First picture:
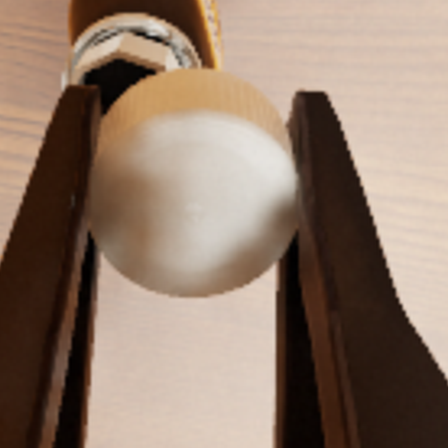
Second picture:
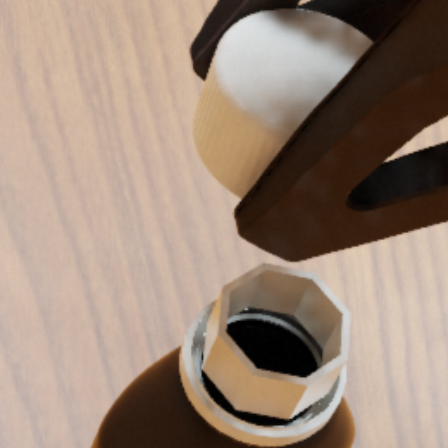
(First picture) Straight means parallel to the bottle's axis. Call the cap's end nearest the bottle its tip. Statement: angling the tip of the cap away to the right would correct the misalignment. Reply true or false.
true
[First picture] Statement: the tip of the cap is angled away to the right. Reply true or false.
false
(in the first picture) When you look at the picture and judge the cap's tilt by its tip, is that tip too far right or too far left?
The tip is too far left.
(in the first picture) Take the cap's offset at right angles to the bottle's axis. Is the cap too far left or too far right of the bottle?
right
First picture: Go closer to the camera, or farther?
Farther.
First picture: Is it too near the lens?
Yes
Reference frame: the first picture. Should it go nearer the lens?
No
